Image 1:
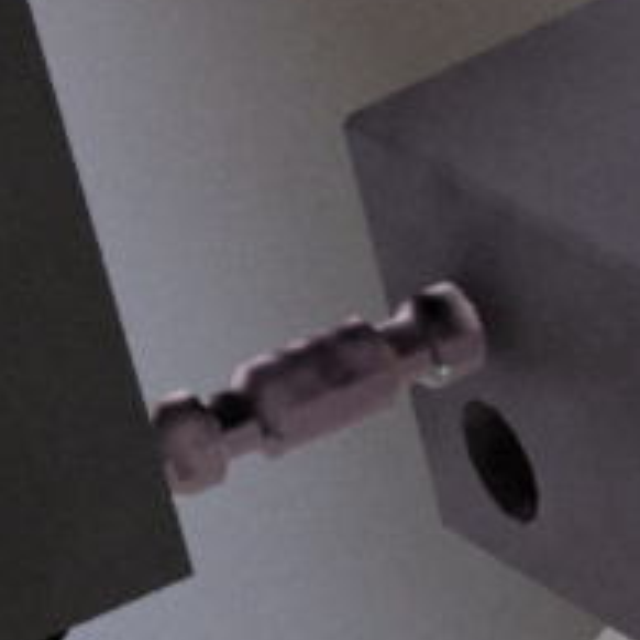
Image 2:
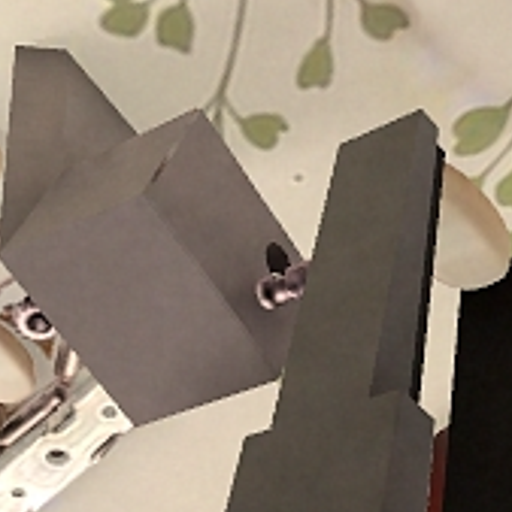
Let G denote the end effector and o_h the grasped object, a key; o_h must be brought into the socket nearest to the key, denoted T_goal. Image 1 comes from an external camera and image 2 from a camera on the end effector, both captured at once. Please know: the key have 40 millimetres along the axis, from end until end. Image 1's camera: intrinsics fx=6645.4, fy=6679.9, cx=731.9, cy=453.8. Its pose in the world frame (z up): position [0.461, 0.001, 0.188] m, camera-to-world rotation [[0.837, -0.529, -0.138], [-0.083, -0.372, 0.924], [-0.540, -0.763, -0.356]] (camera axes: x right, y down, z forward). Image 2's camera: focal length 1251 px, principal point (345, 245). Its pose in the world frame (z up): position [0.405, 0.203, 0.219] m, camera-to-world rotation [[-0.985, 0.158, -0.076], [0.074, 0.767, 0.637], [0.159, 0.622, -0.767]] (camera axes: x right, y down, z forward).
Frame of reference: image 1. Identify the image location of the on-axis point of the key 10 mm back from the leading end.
(301, 394)

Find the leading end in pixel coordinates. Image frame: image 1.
(459, 326)

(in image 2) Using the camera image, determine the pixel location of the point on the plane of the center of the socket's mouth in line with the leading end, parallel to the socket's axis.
(263, 295)

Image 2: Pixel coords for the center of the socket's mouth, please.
(279, 264)

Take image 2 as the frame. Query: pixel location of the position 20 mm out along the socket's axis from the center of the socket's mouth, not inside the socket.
(386, 222)

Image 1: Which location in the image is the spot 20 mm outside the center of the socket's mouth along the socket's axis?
(183, 619)

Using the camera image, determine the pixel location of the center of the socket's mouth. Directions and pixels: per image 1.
(500, 461)

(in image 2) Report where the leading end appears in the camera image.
(266, 293)

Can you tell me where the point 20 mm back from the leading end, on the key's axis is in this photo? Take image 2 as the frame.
(373, 253)

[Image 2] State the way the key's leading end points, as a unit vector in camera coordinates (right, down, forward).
[-0.80, 0.31, 0.51]

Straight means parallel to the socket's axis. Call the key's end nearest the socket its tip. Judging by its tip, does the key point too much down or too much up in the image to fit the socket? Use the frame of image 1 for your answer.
down

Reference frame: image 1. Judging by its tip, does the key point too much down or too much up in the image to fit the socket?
down

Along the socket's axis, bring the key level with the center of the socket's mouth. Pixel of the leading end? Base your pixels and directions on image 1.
(468, 322)

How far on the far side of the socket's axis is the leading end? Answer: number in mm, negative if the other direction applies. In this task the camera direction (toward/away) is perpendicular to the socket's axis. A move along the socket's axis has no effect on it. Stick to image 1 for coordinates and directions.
-5
